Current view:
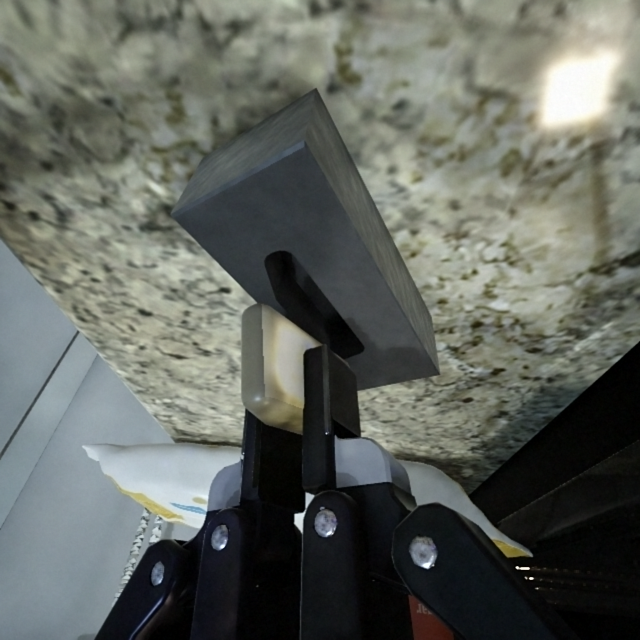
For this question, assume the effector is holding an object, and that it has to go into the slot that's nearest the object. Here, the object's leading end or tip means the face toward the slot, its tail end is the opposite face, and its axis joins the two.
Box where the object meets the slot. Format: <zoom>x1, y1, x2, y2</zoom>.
<zoom>180, 180, 460, 460</zoom>
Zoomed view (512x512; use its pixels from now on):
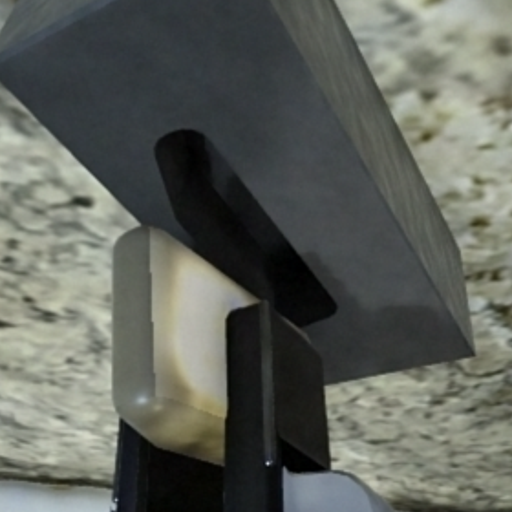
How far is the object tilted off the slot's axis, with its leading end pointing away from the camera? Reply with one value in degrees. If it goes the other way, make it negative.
-7
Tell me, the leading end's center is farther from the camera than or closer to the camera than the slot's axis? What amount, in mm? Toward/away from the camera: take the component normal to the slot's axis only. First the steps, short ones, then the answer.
Leading end at (213, 296), slot at (243, 246)
Gap along the axis ≈ 11.6 mm
Pushed straight in, it lands at (220, 245)
Its miss has a component of 2.3 px farther from the camera
Scale that way ≈ 3.48 px/mm
Offset = 2.3 / 3.48 = 0.7 mm
Final answer: 0.7 mm farther
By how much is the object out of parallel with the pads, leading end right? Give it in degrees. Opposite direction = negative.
-1
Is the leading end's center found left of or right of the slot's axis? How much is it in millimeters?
4.3 mm left
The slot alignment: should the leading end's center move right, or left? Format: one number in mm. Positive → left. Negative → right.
-4.3
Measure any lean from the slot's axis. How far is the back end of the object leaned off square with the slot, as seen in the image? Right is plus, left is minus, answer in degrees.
12°
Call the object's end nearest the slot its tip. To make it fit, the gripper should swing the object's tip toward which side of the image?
Right
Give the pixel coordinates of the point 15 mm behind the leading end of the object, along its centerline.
(220, 378)
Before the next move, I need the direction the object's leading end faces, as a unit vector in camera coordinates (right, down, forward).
[-0.11, -0.85, 0.51]
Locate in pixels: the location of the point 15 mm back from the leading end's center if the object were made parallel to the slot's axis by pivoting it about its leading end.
(201, 372)
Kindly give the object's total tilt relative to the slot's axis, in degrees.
14
